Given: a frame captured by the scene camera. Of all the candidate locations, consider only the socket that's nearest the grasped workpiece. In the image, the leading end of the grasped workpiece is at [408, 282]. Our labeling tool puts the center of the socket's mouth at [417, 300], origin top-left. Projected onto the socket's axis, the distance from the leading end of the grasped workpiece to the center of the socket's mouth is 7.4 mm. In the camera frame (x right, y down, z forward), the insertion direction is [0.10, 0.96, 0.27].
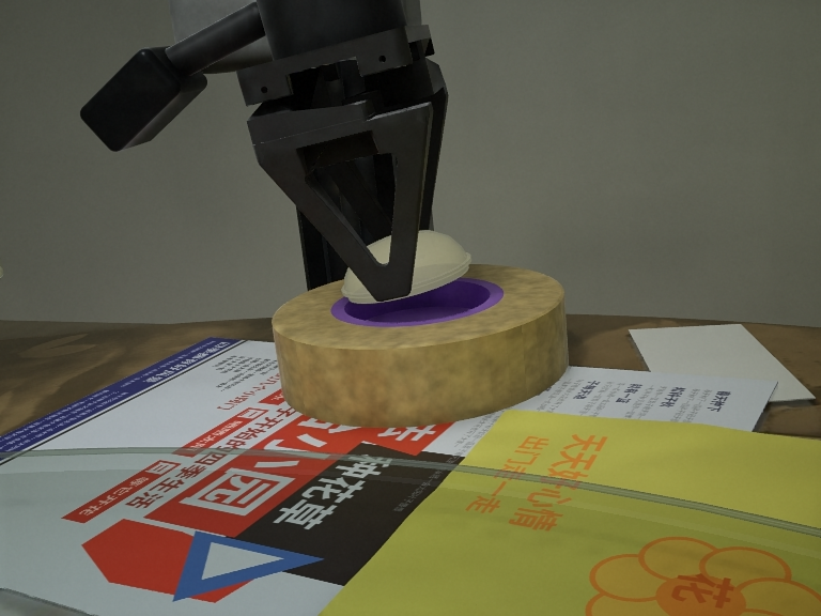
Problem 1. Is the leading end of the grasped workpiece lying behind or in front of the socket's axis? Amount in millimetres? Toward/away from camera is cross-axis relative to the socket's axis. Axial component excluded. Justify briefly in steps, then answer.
Bottom at [408, 282], socket at [417, 300]
Gap along the axis ≈ 7.4 mm
Pushed straight in, it lands at [410, 298]
Its miss has a component of 2.4 px away from the viewer
Scale that way ≈ 0.61 px/mm
Offset = 2.4 / 0.61 = 3.9 mm
Answer: 3.9 mm behind

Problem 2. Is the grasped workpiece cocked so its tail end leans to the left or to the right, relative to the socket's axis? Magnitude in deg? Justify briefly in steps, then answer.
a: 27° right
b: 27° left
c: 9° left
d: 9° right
Bottom at [408, 282]
10 mm back along its center line: [402, 260]
If it were straight, that would be at [406, 259]
The difference has a component of 3.5 px to the left
At about 2.32 px/mm, that's 3.5 / 2.32 = 1.5 mm
Its tail end leans asin(1.5 / 10) = 9° that way, so its bottom points to the right
Answer: c

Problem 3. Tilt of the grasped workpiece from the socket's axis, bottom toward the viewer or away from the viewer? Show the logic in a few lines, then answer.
If it were straight, the grasped workpiece would be seen about 76° from end-on
It's seen about 78° from end-on
Its tail end leans 78 - 76 = 2° away from the viewer, so its bottom points toward the viewer
Answer: toward
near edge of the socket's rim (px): [419, 321]
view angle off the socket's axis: 75°
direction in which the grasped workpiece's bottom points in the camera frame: [0.25, 0.94, 0.24]
